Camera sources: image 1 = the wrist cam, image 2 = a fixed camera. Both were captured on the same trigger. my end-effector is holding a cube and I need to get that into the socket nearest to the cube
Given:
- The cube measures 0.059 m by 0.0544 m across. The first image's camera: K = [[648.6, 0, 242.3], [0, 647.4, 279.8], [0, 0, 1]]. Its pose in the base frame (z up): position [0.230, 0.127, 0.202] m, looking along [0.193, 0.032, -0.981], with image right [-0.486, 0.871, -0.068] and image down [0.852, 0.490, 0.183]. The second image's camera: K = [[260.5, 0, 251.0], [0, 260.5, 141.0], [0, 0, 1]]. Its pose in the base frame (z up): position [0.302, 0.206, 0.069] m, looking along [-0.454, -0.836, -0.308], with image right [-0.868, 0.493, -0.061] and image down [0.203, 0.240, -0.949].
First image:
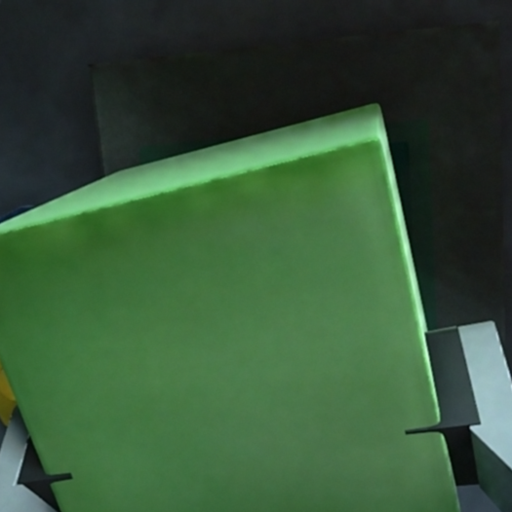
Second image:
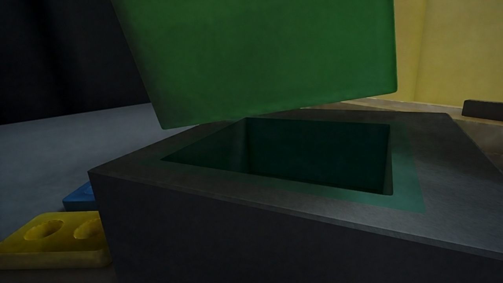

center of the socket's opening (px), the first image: [291, 264]
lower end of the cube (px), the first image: [272, 258]
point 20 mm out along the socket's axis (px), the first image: [291, 279]
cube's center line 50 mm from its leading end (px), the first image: [223, 353]
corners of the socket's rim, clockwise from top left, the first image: [159, 163], [408, 140], [418, 363], [183, 378]
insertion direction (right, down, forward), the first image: [0.07, -0.18, 0.98]
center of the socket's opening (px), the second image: [288, 139]
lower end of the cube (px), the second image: [280, 88]
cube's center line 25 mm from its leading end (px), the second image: [263, 6]
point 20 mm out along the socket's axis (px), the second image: [287, 77]
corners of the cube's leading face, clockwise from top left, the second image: [160, 131], [228, 86], [367, 57], [399, 93]
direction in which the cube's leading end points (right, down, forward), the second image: [0.24, 0.90, 0.35]
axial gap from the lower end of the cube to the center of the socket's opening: 16.1 mm
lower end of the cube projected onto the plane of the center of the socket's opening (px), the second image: [281, 135]
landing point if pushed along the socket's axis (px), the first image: [274, 248]
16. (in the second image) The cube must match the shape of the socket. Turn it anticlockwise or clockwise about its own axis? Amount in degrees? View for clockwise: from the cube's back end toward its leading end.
clockwise, 9°
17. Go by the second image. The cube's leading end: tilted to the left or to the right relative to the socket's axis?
right
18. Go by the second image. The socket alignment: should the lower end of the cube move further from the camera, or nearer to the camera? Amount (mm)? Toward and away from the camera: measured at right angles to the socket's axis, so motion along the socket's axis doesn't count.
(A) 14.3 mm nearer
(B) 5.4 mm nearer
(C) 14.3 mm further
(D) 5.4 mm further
B
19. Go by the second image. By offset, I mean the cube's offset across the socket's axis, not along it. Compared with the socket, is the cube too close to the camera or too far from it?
Too far
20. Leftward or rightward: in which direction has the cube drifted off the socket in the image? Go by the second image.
Leftward
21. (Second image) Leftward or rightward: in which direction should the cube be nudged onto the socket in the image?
Rightward
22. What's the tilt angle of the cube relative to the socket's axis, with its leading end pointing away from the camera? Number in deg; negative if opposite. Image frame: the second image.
5
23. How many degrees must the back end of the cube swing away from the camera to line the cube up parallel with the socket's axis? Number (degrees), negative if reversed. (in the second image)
5
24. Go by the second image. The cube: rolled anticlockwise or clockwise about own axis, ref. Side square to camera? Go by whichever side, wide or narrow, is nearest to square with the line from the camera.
clockwise
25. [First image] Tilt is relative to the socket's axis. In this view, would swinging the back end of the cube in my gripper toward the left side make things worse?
Yes
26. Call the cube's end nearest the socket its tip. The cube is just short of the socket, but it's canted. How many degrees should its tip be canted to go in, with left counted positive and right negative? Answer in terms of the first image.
+7°
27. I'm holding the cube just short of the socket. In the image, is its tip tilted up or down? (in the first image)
Up
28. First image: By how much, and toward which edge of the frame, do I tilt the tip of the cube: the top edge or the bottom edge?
8° toward the bottom edge
